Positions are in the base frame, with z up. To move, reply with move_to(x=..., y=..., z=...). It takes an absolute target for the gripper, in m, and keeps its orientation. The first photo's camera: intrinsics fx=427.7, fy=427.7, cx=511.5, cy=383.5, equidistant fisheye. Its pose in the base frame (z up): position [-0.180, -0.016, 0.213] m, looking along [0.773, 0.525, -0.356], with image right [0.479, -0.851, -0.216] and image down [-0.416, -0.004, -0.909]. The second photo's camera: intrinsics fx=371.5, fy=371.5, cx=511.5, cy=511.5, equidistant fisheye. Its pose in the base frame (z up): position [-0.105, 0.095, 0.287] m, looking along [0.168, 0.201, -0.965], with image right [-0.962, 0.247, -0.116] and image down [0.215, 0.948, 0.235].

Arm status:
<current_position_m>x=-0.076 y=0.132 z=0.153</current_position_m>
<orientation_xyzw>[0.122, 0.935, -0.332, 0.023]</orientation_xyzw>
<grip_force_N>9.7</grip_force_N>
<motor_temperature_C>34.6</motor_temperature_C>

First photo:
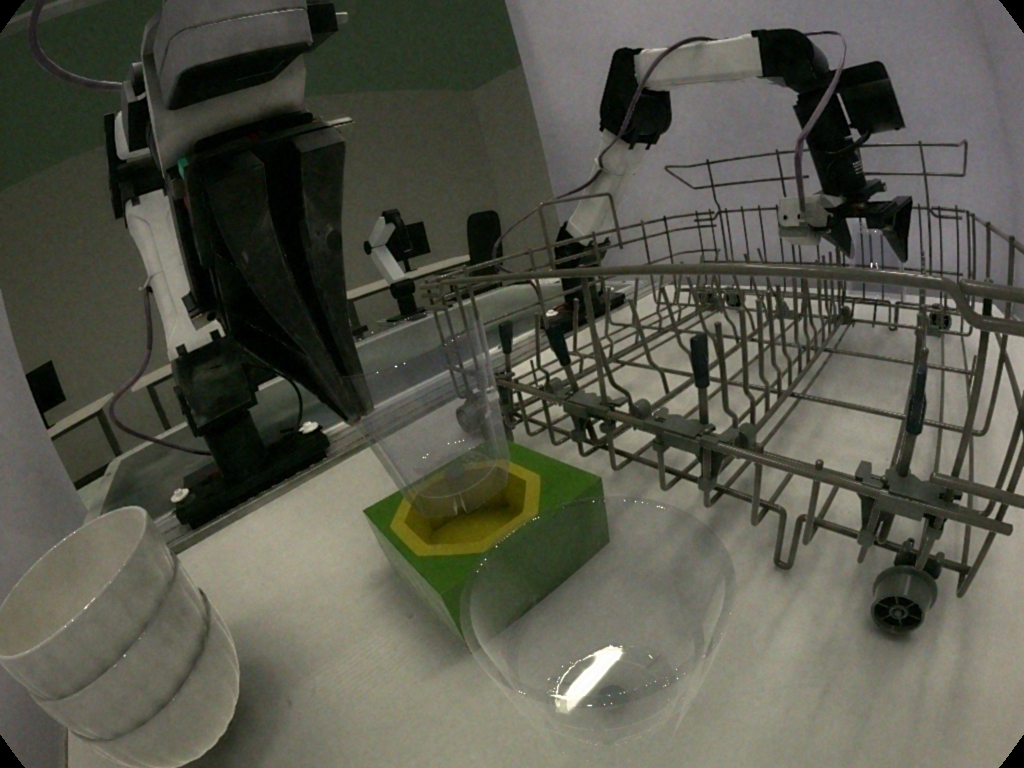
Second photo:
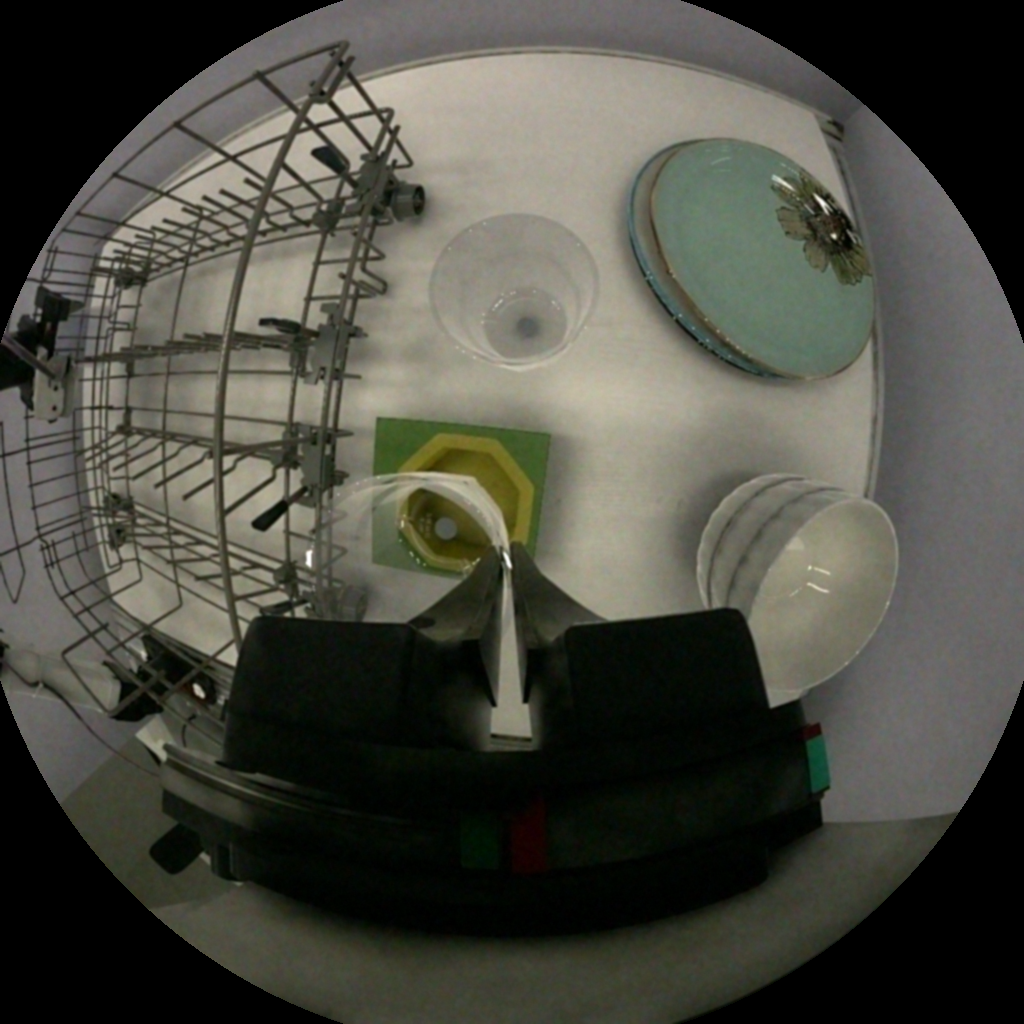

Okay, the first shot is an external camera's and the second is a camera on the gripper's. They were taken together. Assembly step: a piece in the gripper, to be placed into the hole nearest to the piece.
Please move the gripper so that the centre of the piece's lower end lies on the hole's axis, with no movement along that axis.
move_to(x=-0.084, y=0.124, z=0.153)

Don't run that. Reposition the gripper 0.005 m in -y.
move_to(x=-0.076, y=0.127, z=0.153)

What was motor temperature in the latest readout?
34.6 C
